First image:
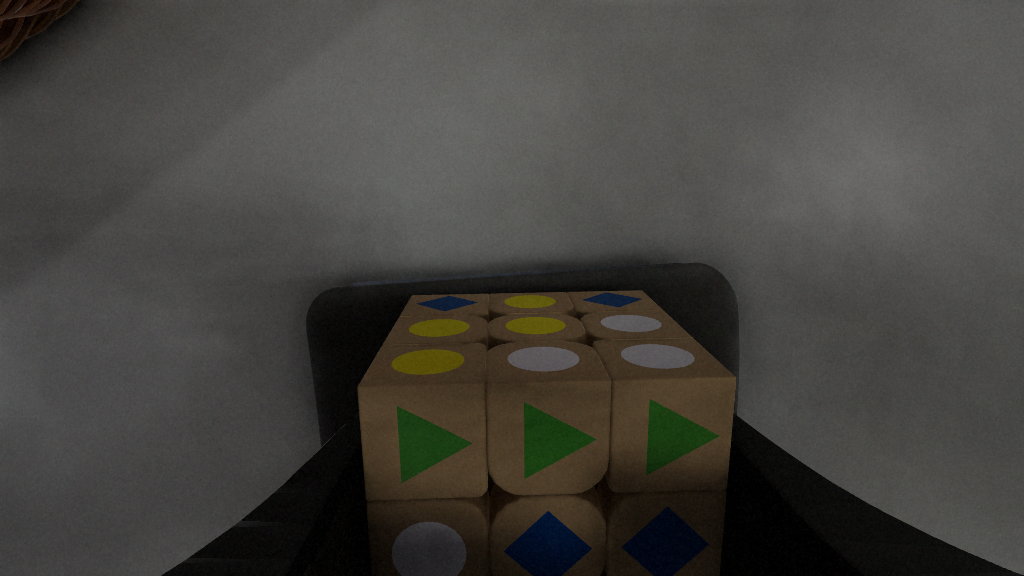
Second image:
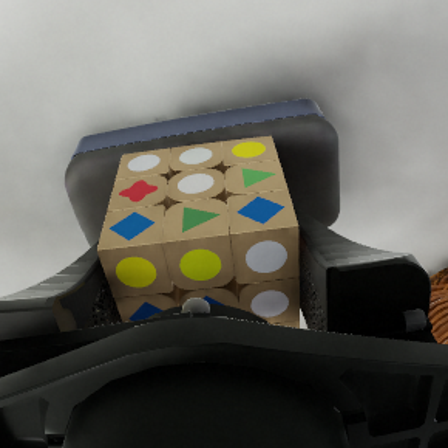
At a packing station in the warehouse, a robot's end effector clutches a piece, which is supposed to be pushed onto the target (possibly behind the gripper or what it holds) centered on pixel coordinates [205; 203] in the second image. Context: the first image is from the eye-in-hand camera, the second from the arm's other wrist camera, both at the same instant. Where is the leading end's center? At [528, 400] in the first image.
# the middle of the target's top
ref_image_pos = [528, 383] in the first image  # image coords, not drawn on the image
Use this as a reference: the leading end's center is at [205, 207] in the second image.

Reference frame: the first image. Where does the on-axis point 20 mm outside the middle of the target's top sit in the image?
[533, 411]

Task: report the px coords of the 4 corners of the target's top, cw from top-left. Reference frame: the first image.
[305, 302], [737, 272], [738, 460], [328, 490]

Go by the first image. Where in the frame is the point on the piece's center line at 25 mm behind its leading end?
[535, 450]

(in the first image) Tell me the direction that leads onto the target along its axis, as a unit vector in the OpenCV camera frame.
[-0.02, -0.15, 0.99]

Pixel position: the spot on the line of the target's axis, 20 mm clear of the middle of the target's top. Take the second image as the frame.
[206, 236]

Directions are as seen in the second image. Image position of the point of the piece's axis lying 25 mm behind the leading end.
[206, 246]

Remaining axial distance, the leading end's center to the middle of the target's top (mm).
6 mm

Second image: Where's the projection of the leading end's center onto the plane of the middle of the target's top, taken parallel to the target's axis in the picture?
[205, 198]

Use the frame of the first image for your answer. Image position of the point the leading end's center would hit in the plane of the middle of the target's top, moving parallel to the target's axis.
[527, 392]

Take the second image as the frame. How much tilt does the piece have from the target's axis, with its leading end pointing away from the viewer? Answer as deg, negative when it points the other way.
5

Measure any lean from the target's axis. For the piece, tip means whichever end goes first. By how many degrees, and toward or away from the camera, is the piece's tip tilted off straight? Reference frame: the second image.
5 degrees, away from the camera.

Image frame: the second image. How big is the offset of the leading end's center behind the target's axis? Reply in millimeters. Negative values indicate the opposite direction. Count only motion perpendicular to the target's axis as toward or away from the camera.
-3

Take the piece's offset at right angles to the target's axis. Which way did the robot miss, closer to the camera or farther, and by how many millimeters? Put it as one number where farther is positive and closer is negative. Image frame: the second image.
-3 mm

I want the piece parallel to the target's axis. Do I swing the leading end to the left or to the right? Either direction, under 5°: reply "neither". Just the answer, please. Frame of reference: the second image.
neither

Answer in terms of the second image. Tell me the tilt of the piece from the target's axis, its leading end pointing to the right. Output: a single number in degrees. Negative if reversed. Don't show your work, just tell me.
1

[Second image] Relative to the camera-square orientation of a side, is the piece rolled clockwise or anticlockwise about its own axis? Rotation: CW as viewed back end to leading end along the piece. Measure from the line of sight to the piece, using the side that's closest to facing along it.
anticlockwise

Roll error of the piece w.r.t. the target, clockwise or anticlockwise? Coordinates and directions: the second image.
clockwise

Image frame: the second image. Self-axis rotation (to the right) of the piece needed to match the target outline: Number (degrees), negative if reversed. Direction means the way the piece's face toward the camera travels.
-3

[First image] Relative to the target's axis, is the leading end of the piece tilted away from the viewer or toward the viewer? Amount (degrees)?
5° toward

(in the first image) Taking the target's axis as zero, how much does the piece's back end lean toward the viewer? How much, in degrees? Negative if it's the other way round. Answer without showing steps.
-5
